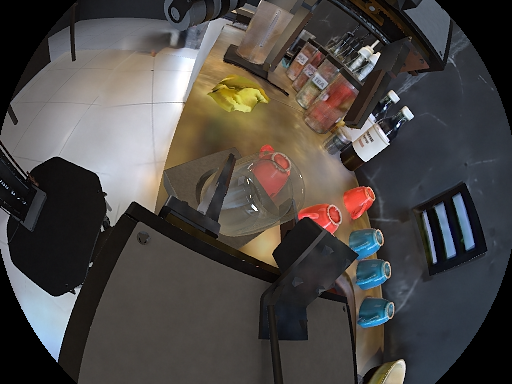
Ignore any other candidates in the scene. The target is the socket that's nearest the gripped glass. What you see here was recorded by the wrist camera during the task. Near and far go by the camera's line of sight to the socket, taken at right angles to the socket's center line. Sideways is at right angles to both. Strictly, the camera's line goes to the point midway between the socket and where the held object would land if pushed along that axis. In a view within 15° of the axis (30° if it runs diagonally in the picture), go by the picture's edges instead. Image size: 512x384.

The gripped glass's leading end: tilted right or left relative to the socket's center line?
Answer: Left
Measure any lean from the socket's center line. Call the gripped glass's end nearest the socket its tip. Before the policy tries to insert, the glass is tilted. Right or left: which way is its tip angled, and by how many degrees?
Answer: Left, 13 degrees
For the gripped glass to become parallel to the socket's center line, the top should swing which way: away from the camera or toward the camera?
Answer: Away
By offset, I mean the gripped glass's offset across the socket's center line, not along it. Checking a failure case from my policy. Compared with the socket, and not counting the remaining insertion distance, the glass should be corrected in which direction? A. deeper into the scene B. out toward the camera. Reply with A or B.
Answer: A
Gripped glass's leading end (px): [233, 201]
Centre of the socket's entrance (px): [227, 194]
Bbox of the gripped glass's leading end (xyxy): [200, 169, 261, 236]
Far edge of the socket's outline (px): [242, 175]
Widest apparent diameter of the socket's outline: 64 px
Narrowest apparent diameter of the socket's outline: 54 px
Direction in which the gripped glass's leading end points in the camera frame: [-0.54, 0.21, 0.82]
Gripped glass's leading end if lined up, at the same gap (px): [230, 189]
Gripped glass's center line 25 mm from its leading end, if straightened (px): [241, 191]
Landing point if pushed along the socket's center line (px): [229, 206]
